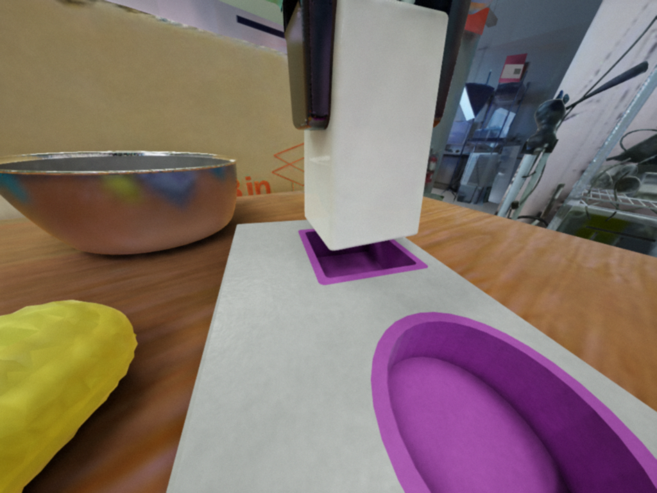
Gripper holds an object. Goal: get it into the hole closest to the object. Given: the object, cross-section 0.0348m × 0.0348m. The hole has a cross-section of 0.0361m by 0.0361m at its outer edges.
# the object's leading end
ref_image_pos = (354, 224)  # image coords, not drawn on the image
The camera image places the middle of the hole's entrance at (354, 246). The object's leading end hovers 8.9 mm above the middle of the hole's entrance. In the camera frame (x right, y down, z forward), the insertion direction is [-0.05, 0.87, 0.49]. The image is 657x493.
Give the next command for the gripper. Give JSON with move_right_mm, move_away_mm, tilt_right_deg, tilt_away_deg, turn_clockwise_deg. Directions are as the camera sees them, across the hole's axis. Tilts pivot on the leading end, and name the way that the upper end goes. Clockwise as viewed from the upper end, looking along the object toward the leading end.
{"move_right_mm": 1.0, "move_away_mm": -1.9, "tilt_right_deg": 4, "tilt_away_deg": 1, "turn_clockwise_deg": 3}
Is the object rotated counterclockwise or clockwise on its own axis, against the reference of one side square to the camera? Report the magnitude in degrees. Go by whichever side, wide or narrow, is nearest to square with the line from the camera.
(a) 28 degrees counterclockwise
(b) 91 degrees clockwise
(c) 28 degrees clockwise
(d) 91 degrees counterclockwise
a
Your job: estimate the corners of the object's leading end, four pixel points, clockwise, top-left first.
(304, 216), (369, 208), (419, 235), (330, 252)
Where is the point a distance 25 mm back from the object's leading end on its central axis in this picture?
(358, 158)
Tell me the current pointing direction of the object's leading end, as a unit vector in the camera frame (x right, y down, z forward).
[0.01, 0.87, 0.49]
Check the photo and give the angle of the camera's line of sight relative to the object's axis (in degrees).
68
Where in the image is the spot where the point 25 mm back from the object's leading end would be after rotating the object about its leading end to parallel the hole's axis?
(363, 158)
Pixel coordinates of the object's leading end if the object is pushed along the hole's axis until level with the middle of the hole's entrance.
(352, 243)
